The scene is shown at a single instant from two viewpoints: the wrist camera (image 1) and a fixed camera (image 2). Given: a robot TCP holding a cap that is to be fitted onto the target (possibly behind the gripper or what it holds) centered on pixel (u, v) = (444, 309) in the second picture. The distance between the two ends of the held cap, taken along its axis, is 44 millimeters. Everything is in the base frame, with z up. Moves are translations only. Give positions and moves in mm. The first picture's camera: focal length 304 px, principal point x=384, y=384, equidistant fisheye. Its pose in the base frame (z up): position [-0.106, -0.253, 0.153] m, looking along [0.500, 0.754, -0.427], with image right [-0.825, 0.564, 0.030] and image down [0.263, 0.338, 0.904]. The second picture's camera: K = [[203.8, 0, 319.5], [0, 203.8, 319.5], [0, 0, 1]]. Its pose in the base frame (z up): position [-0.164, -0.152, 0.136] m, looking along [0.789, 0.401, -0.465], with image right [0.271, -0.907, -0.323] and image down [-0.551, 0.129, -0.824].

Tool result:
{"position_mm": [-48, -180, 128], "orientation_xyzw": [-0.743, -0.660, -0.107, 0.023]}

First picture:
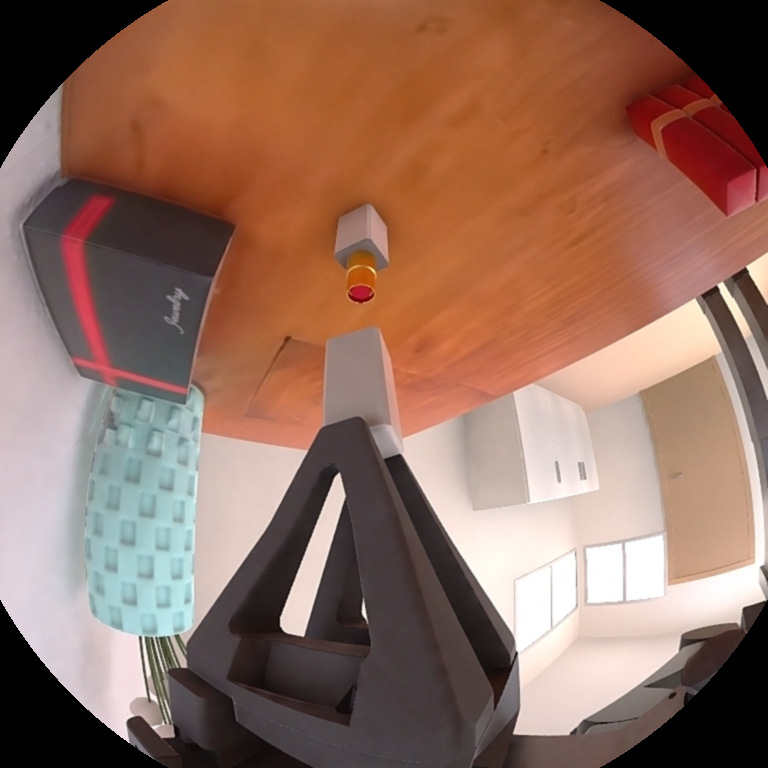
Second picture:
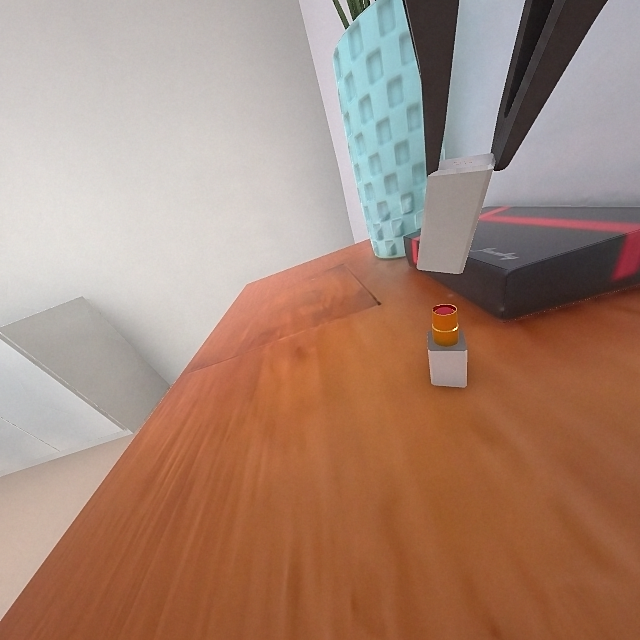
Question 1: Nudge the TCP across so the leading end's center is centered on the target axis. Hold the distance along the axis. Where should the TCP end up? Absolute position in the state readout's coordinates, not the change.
[-48, -180, 128]
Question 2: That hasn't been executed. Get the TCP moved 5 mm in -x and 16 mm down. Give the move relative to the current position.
[-5, 0, -16]
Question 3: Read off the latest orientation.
[-0.743, -0.660, -0.107, 0.023]
